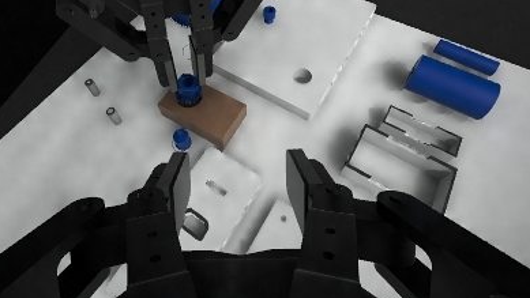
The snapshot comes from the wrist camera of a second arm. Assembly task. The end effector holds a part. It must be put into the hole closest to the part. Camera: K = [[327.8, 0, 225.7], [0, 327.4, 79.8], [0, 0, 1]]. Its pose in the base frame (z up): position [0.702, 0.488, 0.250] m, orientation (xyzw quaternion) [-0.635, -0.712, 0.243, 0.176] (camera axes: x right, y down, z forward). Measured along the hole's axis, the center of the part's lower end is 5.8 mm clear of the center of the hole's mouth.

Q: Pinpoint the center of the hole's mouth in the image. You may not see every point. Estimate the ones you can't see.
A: (188, 95)
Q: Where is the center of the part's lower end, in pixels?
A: (188, 92)
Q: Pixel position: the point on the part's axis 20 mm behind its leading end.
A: (187, 82)
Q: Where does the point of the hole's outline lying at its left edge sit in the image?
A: (175, 99)
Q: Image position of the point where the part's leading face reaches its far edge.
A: (185, 81)
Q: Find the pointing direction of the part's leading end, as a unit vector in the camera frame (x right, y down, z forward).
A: [-0.08, 0.44, 0.90]
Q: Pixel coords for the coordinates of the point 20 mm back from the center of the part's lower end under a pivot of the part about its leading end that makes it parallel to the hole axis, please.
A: (184, 79)
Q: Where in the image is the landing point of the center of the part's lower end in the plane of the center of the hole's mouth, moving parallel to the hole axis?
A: (189, 96)
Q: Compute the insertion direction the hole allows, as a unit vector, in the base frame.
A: [0.00, 0.00, -1.00]
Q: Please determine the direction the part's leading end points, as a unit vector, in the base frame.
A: [-0.13, -0.15, -0.98]
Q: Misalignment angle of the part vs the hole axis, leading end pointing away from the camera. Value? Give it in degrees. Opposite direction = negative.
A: 11
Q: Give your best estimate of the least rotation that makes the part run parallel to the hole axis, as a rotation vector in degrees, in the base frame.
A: [9, -8, 0]
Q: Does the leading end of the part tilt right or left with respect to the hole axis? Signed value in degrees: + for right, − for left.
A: -5
